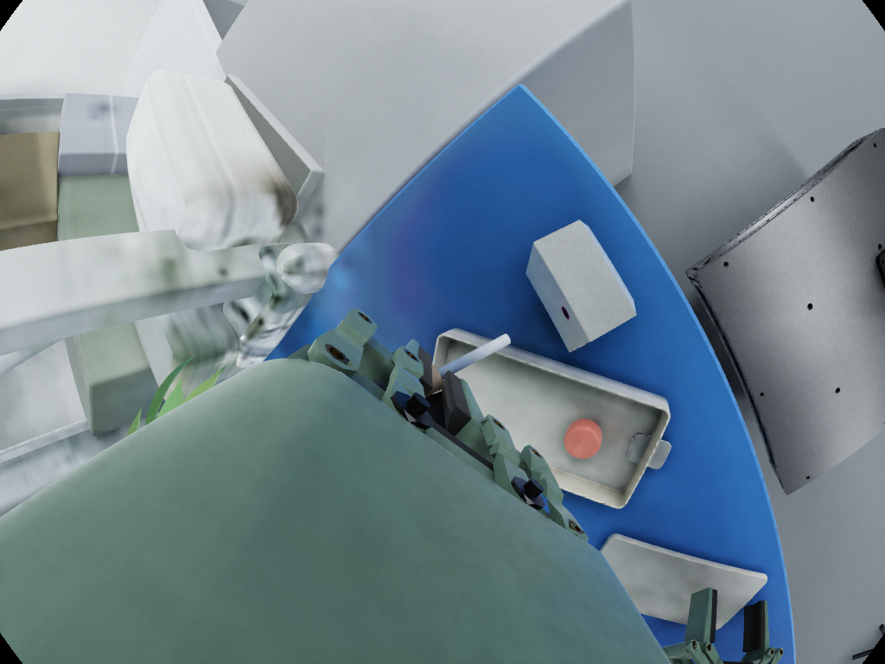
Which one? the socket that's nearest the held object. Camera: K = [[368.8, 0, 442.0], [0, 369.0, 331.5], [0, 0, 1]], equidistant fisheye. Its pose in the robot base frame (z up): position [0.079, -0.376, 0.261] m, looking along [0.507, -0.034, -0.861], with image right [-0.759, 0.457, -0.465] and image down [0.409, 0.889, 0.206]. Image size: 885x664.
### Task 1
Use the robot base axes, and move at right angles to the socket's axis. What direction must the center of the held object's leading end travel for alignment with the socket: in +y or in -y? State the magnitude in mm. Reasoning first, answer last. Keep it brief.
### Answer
Move down in the image ≈ 2.2 mm, along [-0.03, 1.00, 0.06]
Move away from the camera ≈ 4.2 mm, along [0.46, 0.07, -0.88]
y: 2.2 × 1.0 + 4.2 × 0.07 = 2.5 mm
Answer: 2.5 mm +y
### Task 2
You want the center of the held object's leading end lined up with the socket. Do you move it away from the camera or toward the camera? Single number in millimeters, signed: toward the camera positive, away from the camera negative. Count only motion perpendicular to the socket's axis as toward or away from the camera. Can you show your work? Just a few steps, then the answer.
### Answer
Leading end at (508, 338), socket at (565, 312)
Gap along the axis ≈ 34.7 mm
Pushed straight in, it lands at (565, 308)
Its miss has a component of 2.1 px toward the camera
Scale that way ≈ 0.49 px/mm
Offset = 2.1 / 0.49 = 4.3 mm
Answer: -4.3
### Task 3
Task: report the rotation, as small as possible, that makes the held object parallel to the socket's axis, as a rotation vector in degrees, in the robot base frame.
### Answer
[0, 13, 0]
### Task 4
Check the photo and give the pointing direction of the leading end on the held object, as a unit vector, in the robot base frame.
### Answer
[-0.76, 0.01, -0.65]
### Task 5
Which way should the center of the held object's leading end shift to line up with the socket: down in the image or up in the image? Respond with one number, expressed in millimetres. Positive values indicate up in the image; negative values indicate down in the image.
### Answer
-2.2
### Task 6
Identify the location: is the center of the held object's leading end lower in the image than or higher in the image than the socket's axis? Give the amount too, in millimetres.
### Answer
2.2 mm higher
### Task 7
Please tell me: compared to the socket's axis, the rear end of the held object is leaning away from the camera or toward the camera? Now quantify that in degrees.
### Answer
13 degrees toward
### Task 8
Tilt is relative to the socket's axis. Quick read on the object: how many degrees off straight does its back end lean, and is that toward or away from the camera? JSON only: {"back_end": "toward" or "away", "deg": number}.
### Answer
{"back_end": "toward", "deg": 13}
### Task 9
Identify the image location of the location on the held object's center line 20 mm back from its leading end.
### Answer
(475, 355)
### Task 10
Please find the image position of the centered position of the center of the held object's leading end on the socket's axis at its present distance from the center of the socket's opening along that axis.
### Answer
(509, 342)
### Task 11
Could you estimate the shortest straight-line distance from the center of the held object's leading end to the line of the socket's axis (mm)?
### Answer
4.8
